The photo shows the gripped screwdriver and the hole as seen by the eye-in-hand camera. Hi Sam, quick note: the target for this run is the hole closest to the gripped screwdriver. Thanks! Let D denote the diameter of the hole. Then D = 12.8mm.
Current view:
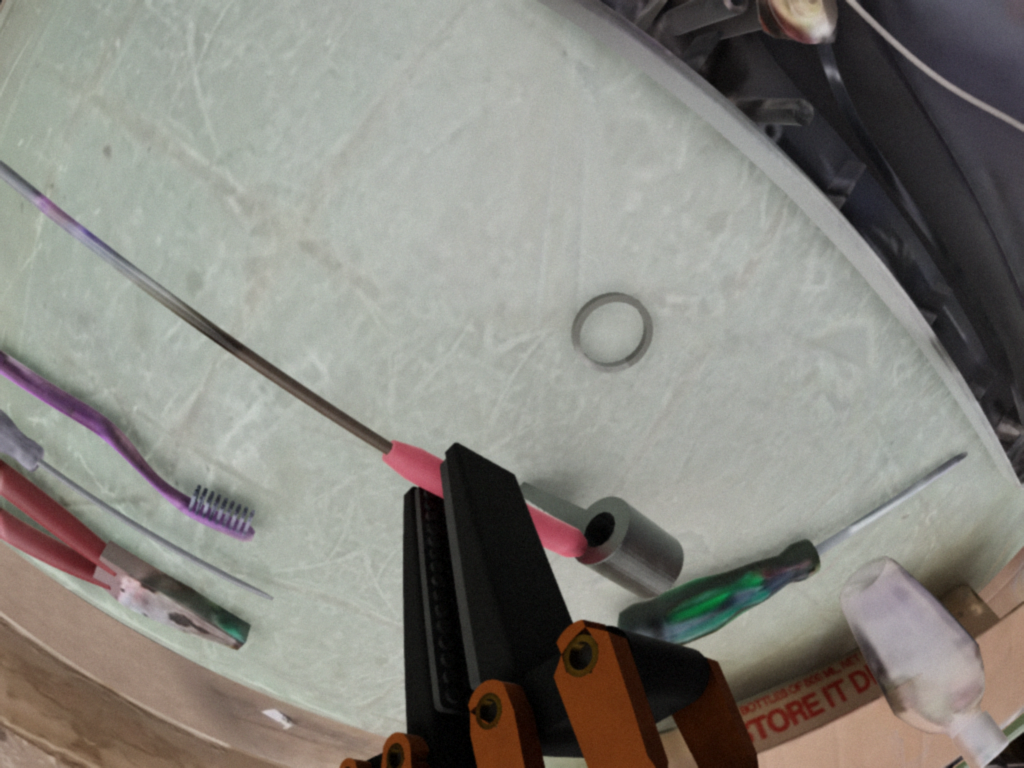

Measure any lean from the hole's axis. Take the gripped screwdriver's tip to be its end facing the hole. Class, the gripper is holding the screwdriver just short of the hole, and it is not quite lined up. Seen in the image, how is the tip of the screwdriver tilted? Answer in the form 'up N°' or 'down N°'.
up 3.6°

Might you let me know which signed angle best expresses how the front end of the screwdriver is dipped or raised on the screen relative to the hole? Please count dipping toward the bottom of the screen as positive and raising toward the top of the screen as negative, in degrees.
-3.6°

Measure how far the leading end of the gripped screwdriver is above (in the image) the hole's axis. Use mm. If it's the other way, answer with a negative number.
-8.2

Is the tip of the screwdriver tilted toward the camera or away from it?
away

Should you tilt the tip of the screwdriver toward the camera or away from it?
toward

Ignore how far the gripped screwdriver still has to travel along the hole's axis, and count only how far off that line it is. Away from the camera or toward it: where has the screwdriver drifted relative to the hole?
Away from it

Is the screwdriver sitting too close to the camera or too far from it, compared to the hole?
Too far
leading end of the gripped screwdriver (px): [579, 546]
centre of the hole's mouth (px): [599, 529]
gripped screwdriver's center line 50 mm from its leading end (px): [459, 484]
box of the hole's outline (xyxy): [584, 512, 614, 547]
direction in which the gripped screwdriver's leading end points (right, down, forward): [0.71, 0.51, 0.48]
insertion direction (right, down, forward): [0.72, 0.57, 0.39]
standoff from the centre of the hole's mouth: 1.0 mm
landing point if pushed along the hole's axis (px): [581, 548]
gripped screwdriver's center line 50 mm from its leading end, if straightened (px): [460, 470]
